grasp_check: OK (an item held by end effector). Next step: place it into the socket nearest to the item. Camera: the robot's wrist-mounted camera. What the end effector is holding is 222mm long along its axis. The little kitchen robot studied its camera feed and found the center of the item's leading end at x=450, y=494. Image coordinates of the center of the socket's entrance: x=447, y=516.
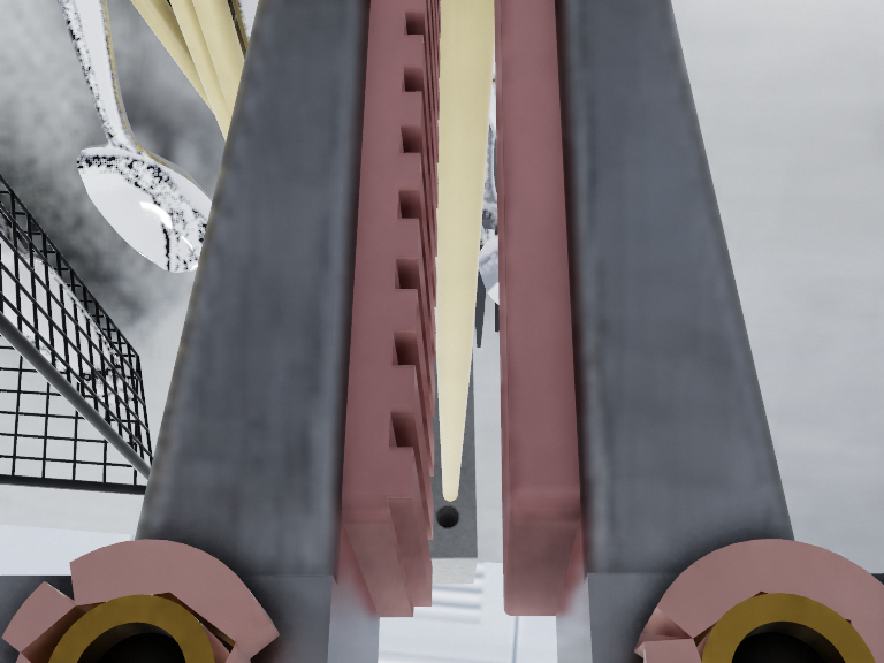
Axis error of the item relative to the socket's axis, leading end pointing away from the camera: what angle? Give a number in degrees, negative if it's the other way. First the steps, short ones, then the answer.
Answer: If it were straight, the item would be seen about 17° from end-on
It's seen about 13° from end-on
Its tail end leans 17 - 13 = 4° nearer to the camera, so its leading end points further from the camera
So: 4
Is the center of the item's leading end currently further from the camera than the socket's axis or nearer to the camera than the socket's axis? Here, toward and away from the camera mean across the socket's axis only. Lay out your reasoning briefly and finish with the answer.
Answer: Leading end at x=450, y=494, socket at x=447, y=516
Gap along the axis ≈ 13.1 mm
Pushed straight in, it lands at x=449, y=508
Its miss has a component of 8.5 px further from the camera
Scale that way ≈ 3.53 px/mm
Offset = 8.5 / 3.53 = 2.4 mm
So: Further
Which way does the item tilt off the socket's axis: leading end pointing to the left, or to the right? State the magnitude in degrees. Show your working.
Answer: Leading end at x=450, y=494
50 mm back along its center line: x=451, y=444
If it were straight, that would be at x=454, y=430
The difference has a component of 1.8 px to the left
At about 4.49 px/mm, that's 1.8 / 4.49 = 0.4 mm
Its tail end leans asin(0.4 / 50) = 0° that way
So: 0°
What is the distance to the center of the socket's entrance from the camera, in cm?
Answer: 29.8 cm
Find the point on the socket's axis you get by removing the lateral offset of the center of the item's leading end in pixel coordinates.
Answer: x=448, y=503
